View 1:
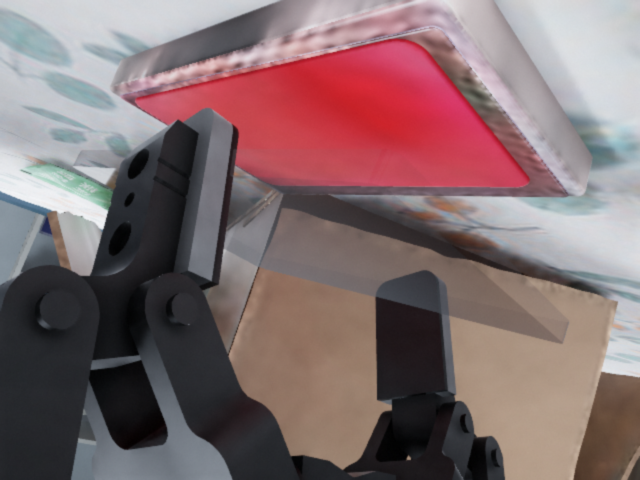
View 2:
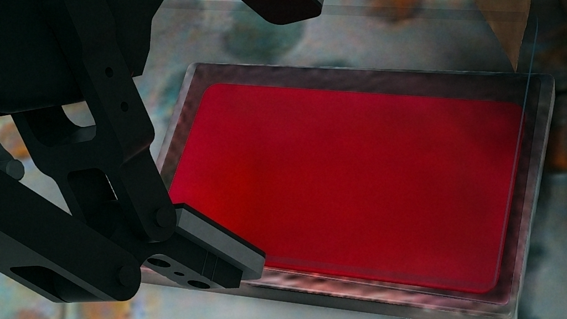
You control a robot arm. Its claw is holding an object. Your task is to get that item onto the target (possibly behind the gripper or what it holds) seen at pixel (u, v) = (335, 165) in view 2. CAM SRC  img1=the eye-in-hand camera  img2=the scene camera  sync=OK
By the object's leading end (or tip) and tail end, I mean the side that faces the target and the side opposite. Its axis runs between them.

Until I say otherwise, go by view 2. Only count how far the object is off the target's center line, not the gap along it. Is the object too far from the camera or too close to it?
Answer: Too close to the camera, by 0.9 mm.

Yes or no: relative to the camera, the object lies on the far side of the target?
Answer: No

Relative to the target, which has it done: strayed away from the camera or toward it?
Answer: toward

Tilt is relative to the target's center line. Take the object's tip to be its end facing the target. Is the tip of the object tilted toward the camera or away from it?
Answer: away

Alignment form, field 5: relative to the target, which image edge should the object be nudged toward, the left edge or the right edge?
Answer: Right edge

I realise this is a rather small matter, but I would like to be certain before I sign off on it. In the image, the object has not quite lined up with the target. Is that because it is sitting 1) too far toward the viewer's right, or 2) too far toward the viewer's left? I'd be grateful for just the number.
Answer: 2
